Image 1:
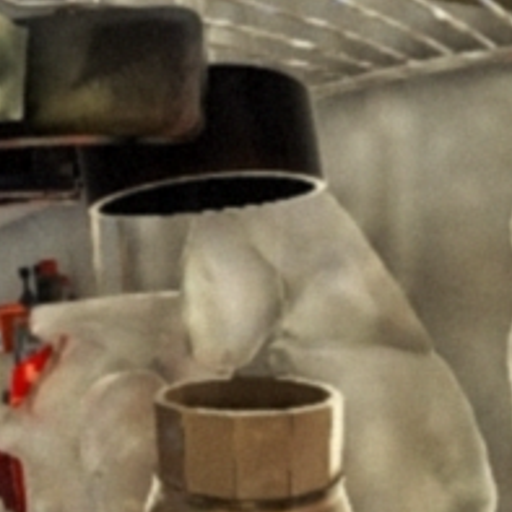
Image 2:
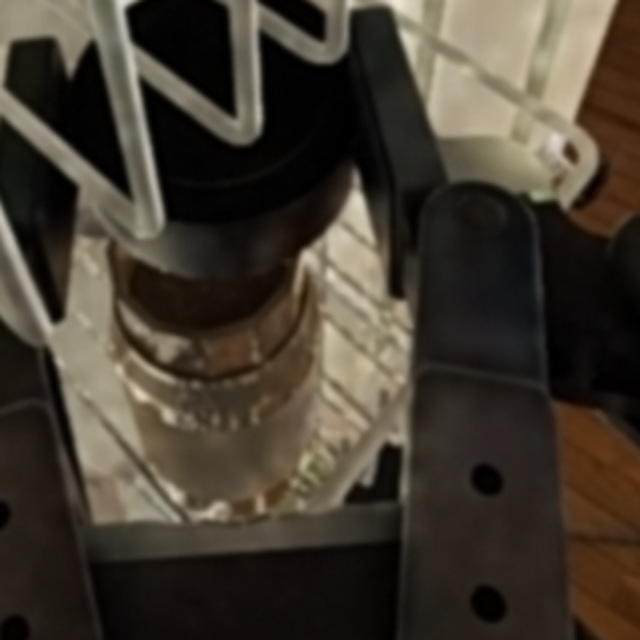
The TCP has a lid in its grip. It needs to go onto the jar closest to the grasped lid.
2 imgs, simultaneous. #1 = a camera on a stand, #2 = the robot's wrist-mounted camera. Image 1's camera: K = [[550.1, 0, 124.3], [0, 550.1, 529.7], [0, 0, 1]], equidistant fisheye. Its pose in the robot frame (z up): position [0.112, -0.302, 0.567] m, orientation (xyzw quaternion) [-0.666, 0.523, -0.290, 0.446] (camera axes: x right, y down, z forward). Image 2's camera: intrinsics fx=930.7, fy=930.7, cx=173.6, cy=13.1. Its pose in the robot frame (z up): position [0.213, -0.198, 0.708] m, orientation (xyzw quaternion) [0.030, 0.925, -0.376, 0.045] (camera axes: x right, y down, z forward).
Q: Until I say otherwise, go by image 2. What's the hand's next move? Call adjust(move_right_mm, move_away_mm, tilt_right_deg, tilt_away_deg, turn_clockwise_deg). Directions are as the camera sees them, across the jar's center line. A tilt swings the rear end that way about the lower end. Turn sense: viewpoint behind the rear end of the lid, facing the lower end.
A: adjust(-5.3, 5.8, 1, 4, 0)
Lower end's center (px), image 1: (206, 197)
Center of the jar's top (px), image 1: (247, 391)
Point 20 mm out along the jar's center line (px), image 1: (244, 293)
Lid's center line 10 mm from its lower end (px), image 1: (198, 148)
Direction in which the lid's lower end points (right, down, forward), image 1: [0.15, 0.90, 0.41]
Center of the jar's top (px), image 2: (202, 246)
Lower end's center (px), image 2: (219, 151)
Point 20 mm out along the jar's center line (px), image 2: (193, 190)
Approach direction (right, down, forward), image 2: [0.11, 0.69, 0.71]
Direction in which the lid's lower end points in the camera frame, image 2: [0.11, 0.64, 0.76]
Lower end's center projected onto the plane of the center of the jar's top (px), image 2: (233, 268)
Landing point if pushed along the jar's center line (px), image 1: (217, 396)
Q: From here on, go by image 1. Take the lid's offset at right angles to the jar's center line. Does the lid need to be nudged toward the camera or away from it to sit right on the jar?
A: Away from it
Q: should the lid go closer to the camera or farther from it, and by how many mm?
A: farther from the camera, 5 mm
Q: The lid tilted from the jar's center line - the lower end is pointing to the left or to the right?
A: Right
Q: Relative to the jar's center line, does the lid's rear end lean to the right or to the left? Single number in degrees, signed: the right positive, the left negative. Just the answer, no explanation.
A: -4
